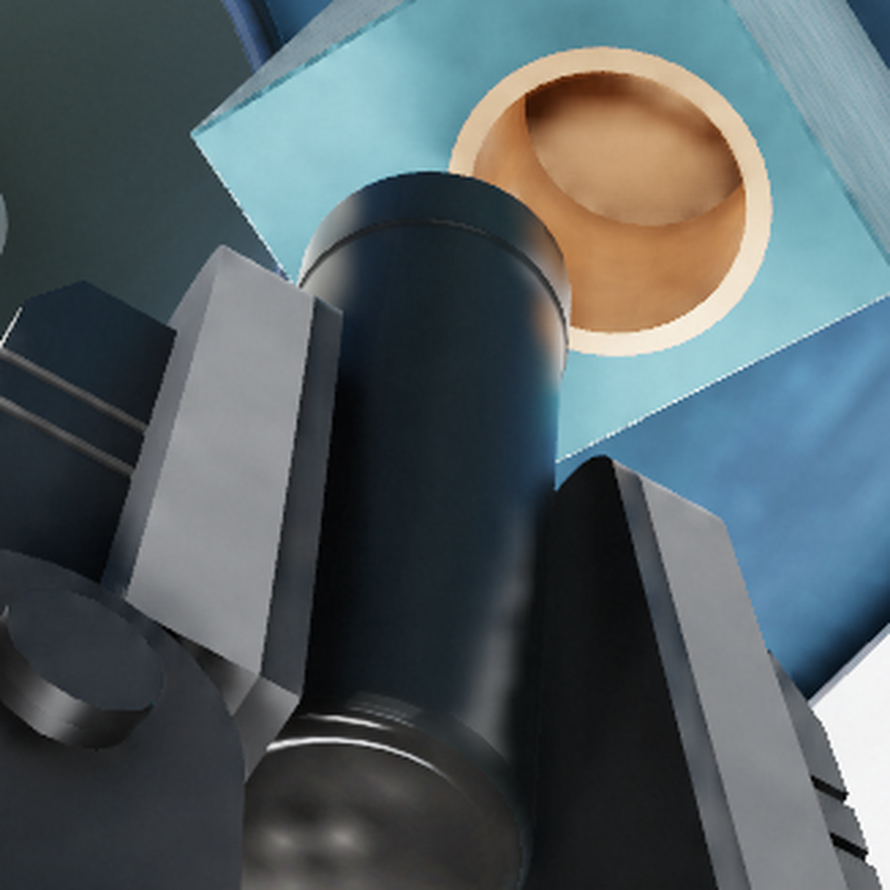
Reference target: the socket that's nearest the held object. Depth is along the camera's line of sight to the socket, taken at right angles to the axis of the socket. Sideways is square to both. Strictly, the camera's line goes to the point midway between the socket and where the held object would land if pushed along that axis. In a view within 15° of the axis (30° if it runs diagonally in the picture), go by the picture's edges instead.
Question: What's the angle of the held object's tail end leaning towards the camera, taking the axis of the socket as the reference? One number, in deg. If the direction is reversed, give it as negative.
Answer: -4.8
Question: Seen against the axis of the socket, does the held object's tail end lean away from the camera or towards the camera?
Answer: Away
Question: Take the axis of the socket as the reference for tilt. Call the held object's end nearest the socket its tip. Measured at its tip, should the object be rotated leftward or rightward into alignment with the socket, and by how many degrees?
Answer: Rightward, 10.3°
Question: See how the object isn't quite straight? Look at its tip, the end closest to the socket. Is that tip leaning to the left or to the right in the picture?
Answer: Left
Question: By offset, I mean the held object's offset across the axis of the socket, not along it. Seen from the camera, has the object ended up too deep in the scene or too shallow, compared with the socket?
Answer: Too deep
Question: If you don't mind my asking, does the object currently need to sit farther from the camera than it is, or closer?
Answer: closer
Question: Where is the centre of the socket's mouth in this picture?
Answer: (606, 205)
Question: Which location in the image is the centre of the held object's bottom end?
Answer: (435, 288)
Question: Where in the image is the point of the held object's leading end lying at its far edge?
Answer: (385, 390)
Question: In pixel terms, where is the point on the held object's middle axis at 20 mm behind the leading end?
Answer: (404, 490)
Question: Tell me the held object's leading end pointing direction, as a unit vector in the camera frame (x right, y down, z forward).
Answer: [0.09, -0.45, 0.89]
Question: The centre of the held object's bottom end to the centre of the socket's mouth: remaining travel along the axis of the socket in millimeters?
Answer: 16.1 mm
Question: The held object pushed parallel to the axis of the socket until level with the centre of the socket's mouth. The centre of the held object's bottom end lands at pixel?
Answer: (487, 199)
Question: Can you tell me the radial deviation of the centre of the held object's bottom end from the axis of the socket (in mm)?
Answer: 8.0
